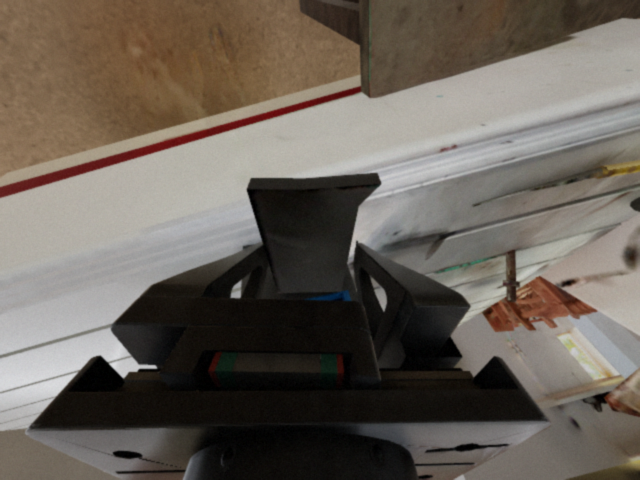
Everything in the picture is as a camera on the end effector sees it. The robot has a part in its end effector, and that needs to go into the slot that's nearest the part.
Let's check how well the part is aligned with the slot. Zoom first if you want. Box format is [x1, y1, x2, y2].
[180, 100, 440, 360]
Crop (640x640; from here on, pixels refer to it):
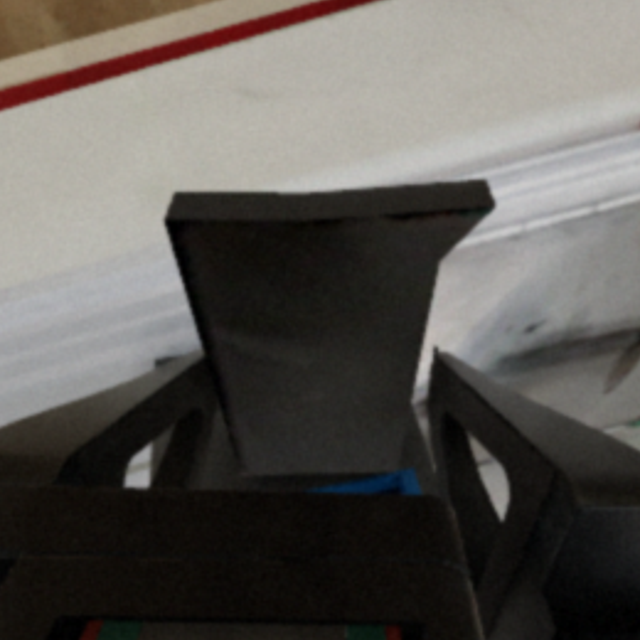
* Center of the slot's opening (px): [323, 512]
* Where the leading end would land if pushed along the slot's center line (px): [321, 470]
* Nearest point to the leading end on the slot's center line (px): [321, 504]
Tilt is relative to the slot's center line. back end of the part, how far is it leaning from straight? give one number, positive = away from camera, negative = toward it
+4°
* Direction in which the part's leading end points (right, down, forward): [0.03, 0.67, 0.74]
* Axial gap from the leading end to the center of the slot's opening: 7.8 mm
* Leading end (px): [319, 460]
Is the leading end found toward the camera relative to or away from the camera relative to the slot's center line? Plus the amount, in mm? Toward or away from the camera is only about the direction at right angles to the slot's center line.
14.8 mm away
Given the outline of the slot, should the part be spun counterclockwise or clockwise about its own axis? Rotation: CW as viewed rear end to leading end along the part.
Counterclockwise
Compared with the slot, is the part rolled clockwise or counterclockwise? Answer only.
Clockwise
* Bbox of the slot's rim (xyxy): [234, 473, 413, 555]
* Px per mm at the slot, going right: 3.0
